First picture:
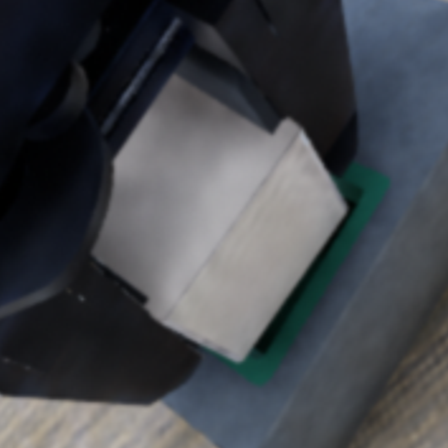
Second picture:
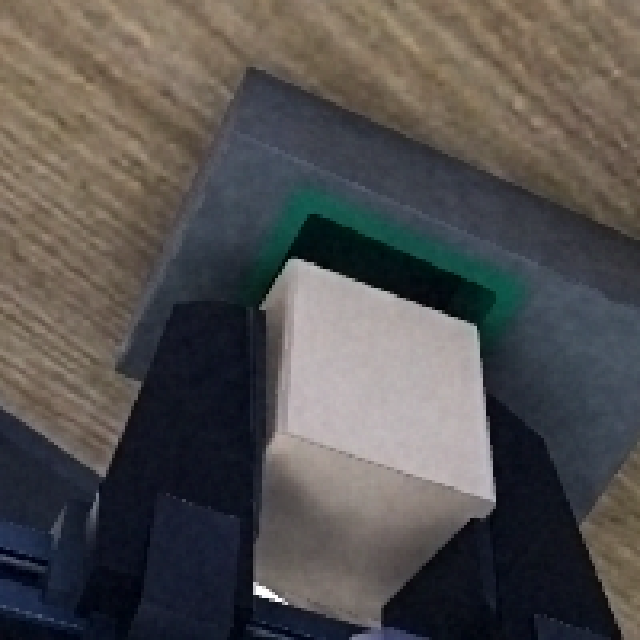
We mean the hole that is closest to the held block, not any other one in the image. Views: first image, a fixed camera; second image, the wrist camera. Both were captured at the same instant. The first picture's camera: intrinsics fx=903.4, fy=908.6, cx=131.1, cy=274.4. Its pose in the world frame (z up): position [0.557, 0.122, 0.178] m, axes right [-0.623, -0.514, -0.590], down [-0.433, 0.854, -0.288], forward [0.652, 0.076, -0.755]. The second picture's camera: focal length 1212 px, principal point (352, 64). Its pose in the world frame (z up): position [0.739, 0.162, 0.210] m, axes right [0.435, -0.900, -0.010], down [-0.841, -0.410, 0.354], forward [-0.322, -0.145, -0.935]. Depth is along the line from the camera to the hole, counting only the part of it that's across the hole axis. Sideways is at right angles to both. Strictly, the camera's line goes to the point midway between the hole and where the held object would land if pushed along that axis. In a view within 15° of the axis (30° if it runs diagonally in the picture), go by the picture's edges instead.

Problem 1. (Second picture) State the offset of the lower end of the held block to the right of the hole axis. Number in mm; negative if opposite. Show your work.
Leading end at (341, 355), hole at (360, 332)
Gap along the axis ≈ 6.0 mm
Pushed straight in, it lands at (342, 332)
Its miss has a component of 17.8 px left
Scale that way ≈ 6.65 px/mm
Offset = 17.8 / 6.65 = 2.7 mm
Answer: -2.7
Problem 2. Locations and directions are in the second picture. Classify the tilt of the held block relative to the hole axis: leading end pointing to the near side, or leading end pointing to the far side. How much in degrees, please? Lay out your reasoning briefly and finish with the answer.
If it were straight, the held block would be seen about 34° from end-on
It's seen about 47° from end-on
Its rear end leans 47 - 34 = 13° to the far side, so its leading end points to the near side
Answer: 13° to the near side
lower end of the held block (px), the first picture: (223, 241)
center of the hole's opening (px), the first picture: (244, 237)
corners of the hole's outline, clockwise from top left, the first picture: (230, 126), (366, 190), (259, 363), (138, 278)
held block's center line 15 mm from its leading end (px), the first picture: (191, 209)
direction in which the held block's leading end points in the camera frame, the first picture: [0.40, 0.28, 0.87]
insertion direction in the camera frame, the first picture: [0.59, 0.29, 0.75]
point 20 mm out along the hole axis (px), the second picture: (359, 415)
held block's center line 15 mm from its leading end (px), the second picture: (340, 439)
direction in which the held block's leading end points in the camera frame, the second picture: [0.01, -0.55, 0.83]
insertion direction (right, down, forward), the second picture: [0.01, -0.35, 0.94]
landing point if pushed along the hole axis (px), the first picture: (241, 253)
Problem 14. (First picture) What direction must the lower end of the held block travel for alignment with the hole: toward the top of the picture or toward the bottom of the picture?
up
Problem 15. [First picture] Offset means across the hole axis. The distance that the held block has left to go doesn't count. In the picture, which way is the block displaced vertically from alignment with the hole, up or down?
Down
